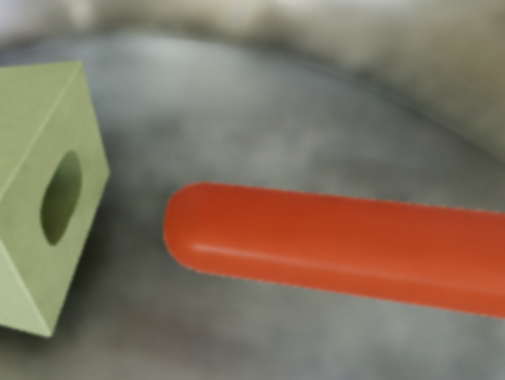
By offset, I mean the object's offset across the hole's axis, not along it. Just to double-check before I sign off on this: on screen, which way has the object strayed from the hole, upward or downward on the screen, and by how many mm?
Downward, 2.8 mm
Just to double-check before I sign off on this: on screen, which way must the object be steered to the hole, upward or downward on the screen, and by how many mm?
Upward, 2.8 mm
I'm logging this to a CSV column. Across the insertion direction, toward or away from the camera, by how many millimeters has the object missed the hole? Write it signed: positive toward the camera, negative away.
1.4
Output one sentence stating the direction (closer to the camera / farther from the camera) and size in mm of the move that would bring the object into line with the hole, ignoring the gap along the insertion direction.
Move it 1.4 mm farther from the camera.
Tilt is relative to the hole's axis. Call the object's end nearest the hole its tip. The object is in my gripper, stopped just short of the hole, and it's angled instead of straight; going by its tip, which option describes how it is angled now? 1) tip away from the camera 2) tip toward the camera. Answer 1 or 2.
2
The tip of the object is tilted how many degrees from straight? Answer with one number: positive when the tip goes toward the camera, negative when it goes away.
+4°
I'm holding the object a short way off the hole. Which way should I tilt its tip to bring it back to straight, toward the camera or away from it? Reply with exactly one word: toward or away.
away
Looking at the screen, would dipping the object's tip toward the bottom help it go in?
Yes
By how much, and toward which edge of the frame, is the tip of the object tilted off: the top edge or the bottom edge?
2° toward the top edge
